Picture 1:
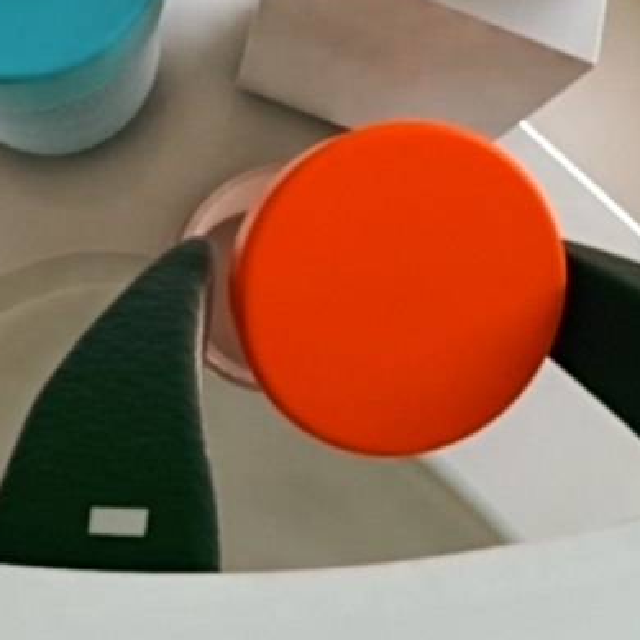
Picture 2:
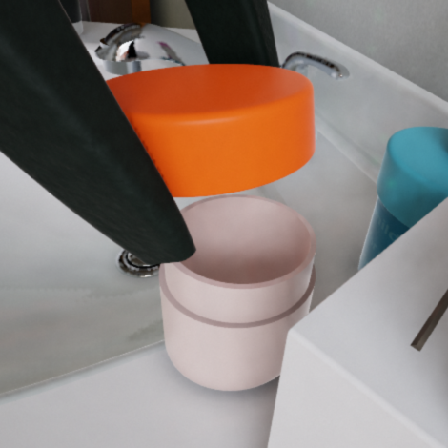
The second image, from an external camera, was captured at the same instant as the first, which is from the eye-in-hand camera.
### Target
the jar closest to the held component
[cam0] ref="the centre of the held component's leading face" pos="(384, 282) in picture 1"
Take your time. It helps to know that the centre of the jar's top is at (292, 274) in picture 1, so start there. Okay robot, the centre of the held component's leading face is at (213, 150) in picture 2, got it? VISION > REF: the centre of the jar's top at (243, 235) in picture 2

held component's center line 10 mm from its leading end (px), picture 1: (399, 288)
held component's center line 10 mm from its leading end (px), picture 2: (207, 113)
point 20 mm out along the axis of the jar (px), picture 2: (246, 184)
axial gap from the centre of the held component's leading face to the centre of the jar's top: 34.8 mm
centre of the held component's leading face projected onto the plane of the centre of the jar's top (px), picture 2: (212, 248)
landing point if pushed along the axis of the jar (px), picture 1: (341, 296)
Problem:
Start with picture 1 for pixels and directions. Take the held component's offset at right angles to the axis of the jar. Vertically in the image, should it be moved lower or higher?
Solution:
Higher
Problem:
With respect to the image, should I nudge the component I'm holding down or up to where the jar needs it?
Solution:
up
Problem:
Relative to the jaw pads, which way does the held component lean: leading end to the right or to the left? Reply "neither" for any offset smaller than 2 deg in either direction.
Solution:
neither
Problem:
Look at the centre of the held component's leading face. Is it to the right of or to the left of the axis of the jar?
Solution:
right
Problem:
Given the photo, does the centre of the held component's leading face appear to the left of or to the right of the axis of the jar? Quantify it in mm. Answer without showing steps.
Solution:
10.7 mm right
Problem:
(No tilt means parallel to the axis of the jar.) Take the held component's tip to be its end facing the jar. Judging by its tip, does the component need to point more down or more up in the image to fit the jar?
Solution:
down
